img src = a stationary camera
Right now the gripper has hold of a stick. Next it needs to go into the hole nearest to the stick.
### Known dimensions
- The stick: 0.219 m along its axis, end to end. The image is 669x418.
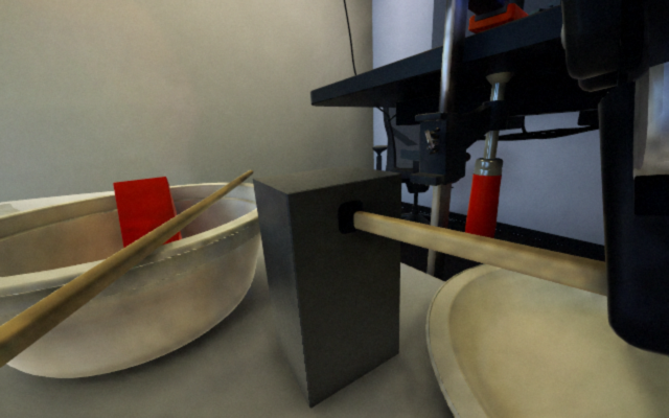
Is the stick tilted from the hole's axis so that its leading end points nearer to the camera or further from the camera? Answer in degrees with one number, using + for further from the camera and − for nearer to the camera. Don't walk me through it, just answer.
-12
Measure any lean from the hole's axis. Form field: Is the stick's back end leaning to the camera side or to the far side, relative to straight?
The back end leans 12° to the far side.
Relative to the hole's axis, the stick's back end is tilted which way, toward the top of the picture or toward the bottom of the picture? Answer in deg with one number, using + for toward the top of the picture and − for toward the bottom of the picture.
7
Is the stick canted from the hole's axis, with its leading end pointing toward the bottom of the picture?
yes
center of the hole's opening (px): (351, 216)
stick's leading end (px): (356, 219)
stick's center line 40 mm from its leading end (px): (508, 256)
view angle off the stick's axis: 52°
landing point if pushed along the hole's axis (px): (350, 216)
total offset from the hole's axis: 0.4 mm
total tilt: 14°
